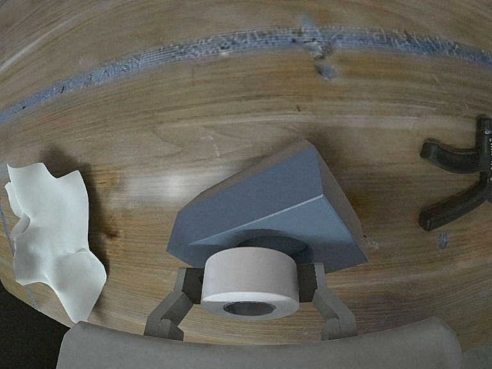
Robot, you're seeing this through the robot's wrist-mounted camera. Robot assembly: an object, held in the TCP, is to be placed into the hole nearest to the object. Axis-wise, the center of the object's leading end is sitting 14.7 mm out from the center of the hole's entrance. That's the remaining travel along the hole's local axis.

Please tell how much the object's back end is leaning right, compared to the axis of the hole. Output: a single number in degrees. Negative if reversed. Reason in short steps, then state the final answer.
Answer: Leading end at (250, 269)
20 mm back along its center line: (250, 301)
If it were straight, that would be at (248, 301)
The difference has a component of 2.0 px right
At about 1.83 px/mm, that's 2.0 / 1.83 = 1.1 mm
Its back end leans asin(1.1 / 20) = 3° that way, so its leading end points left
Answer: 3
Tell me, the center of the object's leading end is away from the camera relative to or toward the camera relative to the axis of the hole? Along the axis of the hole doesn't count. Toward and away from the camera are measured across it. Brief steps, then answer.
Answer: Leading end at (250, 269), hole at (273, 257)
Gap along the axis ≈ 14.7 mm
Pushed straight in, it lands at (252, 247)
Its miss has a component of 8.4 px toward the camera
Scale that way ≈ 0.73 px/mm
Offset = 8.4 / 0.73 = 11.5 mm
Answer: Toward
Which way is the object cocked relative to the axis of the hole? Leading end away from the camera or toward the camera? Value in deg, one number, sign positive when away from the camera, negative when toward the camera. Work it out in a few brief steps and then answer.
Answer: If it were straight, the object would be seen about 66° from end-on
It's seen about 64° from end-on
Its back end leans 66 - 64 = 2° toward the camera, so its leading end points away from the camera
Answer: 2
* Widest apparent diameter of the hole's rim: 82 px
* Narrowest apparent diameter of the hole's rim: 38 px
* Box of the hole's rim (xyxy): [232, 235, 314, 273]
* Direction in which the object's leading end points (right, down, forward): [0.03, -0.70, 0.71]
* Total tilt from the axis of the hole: 4°
